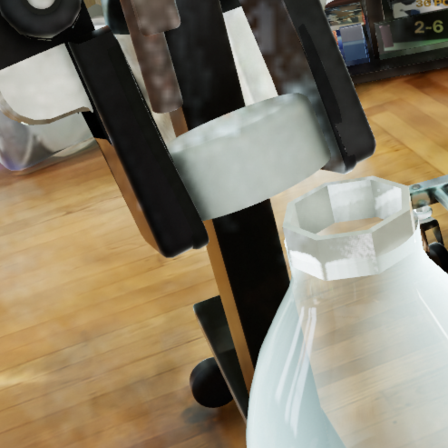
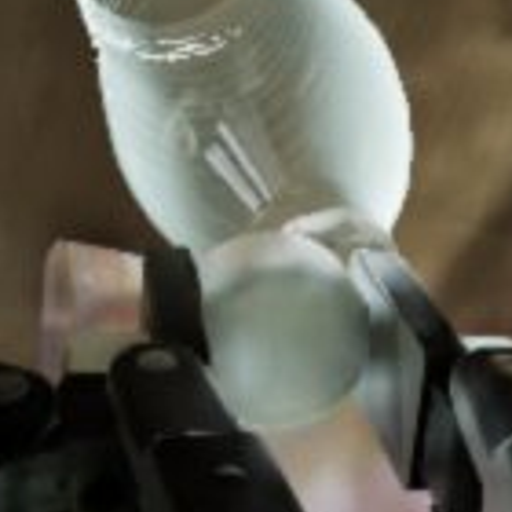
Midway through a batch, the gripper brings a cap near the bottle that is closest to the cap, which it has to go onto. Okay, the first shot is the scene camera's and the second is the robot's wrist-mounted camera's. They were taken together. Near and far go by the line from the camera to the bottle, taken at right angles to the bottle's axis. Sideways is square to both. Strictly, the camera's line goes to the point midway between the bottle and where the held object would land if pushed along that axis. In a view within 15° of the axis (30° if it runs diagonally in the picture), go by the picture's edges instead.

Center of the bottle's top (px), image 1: (346, 205)
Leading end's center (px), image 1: (253, 186)
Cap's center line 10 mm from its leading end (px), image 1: (231, 133)
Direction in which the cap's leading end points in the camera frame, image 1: [0.37, 0.90, 0.24]
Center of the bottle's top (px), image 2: (337, 292)
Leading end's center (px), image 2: (265, 314)
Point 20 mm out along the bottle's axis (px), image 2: (374, 371)
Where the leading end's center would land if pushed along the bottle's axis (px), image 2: (253, 281)
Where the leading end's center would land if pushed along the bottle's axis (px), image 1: (264, 229)

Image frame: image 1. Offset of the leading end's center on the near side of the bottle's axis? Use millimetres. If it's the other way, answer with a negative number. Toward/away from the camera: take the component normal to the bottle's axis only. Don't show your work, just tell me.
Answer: 2

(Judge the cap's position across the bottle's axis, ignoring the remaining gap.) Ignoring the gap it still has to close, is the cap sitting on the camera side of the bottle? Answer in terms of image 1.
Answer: Yes

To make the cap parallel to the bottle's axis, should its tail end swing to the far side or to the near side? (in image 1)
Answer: Near side

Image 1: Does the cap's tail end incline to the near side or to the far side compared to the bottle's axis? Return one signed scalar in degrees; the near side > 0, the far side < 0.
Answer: -11.6

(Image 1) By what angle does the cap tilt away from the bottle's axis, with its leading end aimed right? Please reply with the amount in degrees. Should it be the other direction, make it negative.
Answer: 9.3

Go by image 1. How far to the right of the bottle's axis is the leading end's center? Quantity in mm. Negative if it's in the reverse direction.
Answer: -15

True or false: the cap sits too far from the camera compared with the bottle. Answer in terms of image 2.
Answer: False

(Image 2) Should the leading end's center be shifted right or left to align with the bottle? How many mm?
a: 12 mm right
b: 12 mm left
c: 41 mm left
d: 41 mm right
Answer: a

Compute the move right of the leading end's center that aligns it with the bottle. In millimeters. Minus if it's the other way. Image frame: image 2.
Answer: 12
